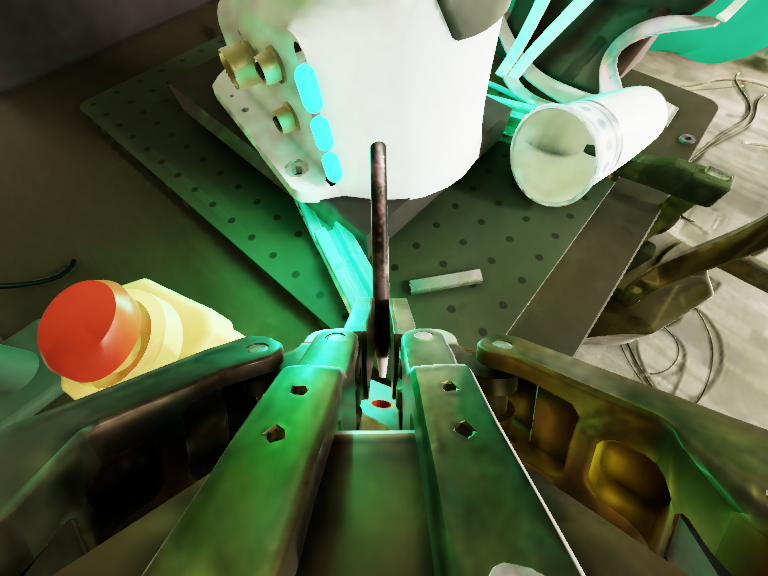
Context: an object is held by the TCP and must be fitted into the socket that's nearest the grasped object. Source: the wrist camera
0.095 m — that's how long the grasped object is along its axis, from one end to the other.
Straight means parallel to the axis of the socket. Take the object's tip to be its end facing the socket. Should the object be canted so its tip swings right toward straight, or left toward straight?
Left
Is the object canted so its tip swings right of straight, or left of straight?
Right
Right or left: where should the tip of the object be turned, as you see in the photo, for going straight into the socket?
left
